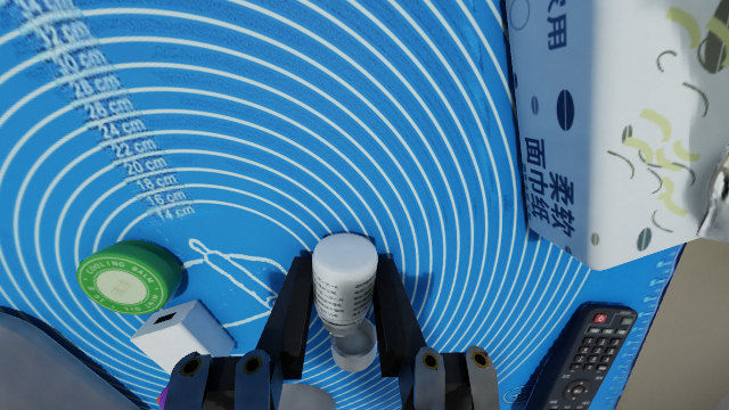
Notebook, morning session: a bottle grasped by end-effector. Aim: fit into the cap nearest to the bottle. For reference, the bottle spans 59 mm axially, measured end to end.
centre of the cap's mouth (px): (353, 334)

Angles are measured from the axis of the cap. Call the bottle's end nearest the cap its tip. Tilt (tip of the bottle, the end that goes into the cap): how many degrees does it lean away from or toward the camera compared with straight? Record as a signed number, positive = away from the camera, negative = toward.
4.7°

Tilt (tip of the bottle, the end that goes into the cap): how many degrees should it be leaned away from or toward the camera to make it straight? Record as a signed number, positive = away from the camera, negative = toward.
-4.7°
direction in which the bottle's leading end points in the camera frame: [-0.09, 0.88, 0.46]
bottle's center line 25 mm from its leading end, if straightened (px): (339, 290)

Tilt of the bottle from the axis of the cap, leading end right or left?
left

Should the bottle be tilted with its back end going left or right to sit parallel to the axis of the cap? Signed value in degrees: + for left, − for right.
5.4
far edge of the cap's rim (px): (352, 317)
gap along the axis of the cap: 13.1 mm
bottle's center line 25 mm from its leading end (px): (343, 292)
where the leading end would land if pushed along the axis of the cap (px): (342, 332)
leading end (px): (341, 319)

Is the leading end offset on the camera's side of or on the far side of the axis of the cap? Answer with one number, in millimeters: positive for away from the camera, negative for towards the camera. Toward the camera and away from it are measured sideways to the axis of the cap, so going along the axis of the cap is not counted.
2.7

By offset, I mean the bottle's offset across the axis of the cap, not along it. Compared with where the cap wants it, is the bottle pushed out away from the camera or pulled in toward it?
Pushed out
